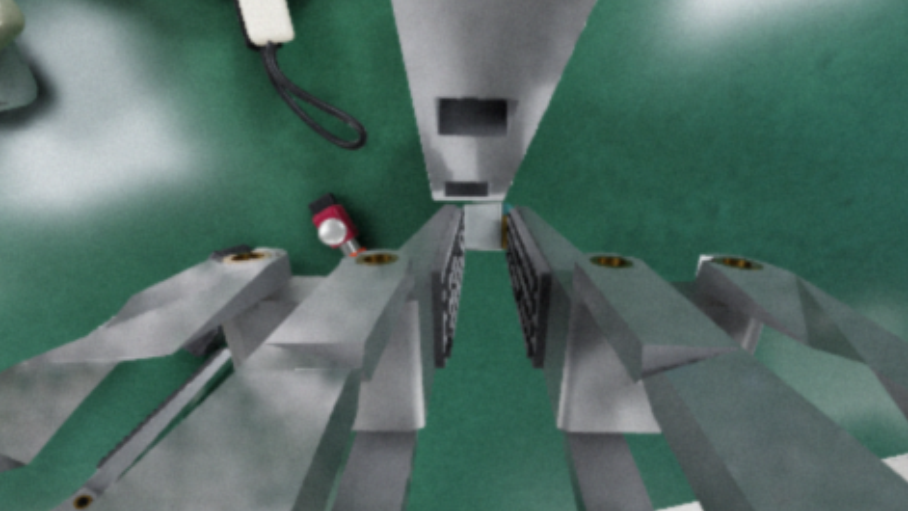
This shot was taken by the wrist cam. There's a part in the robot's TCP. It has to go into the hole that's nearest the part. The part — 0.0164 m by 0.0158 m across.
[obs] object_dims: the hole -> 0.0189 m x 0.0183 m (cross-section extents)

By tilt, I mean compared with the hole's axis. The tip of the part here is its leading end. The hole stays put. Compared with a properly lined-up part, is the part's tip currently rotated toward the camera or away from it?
The tip is rotated 10.2° toward the camera.
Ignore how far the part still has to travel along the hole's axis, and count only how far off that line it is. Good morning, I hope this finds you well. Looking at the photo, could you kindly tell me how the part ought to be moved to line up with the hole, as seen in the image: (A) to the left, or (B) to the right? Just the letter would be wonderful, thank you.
A
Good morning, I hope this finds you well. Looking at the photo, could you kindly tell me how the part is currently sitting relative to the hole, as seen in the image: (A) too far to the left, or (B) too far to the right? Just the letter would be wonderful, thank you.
B
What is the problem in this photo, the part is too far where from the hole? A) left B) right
B
